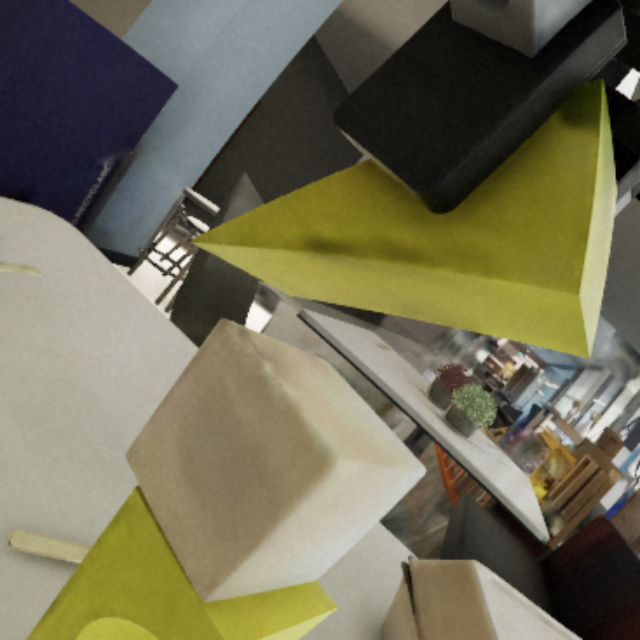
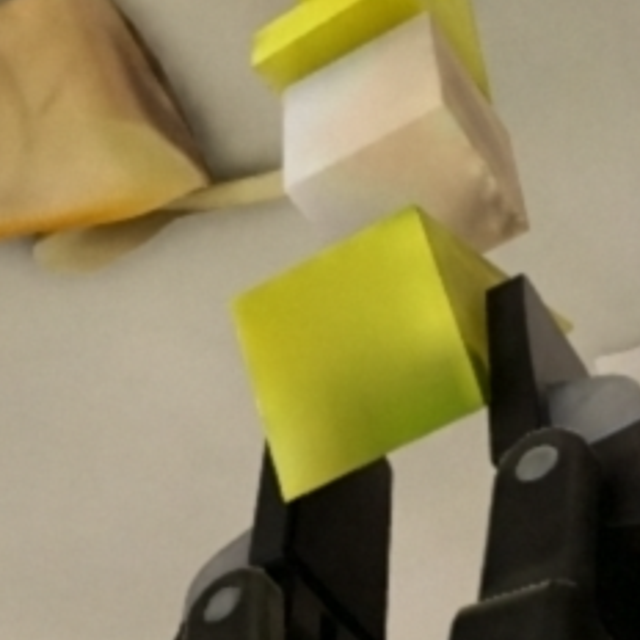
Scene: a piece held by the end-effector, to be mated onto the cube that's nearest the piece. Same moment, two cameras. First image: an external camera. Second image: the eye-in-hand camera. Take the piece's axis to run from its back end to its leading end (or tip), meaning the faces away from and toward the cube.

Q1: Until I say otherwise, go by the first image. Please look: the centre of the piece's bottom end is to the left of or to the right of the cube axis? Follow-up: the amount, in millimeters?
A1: 3.5 mm left
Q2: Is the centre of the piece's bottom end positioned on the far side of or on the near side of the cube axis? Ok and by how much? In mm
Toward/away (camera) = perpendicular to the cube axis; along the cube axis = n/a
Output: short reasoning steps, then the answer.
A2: The first image: leading end at (388, 293), cube at (332, 397)
The second image: leading end at (420, 314), cube at (410, 211)
Let g be the gap along the axis, d the offset away from the first image's camera, and s the offset to the right in the first image
s ≈ -3.5 mm
In the first image it looks 17.5 mm out along the axis: 0.97 g + 0.24 d + 0.01 s = 17.5
In the second image it looks -0.3 mm across the axis (right is positive): -0.55 d - 0.83 s = -0.3
Solving: g = 16.6 mm, d = 5.8 mm
Answer: 5.8 mm to the far side
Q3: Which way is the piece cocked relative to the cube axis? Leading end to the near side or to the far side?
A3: Near side
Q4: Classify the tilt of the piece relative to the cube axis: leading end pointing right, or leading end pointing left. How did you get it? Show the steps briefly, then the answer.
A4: Leading end at (388, 293)
10 mm back along its center line: (404, 234)
If it were straight, that would be at (428, 242)
The difference has a component of 24.9 px left
At about 6.55 px/mm, that's 24.9 / 6.55 = 3.8 mm
Its back end leans asin(3.8 / 10) = 22° that way, so its leading end points right
Answer: Right
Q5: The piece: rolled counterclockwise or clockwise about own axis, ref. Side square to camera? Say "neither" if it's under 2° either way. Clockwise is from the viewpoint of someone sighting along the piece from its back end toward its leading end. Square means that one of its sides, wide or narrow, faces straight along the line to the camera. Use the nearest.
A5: Clockwise
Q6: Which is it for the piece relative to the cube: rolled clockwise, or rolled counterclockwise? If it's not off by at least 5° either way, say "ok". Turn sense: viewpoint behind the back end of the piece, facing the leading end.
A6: ok
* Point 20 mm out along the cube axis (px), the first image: (420, 290)
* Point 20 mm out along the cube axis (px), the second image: (420, 294)
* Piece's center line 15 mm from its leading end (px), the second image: (450, 403)
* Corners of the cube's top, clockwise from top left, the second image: (278, 190), (444, 100), (535, 231), (380, 310)
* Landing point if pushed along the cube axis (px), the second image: (412, 246)
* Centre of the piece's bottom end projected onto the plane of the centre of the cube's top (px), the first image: (320, 375)
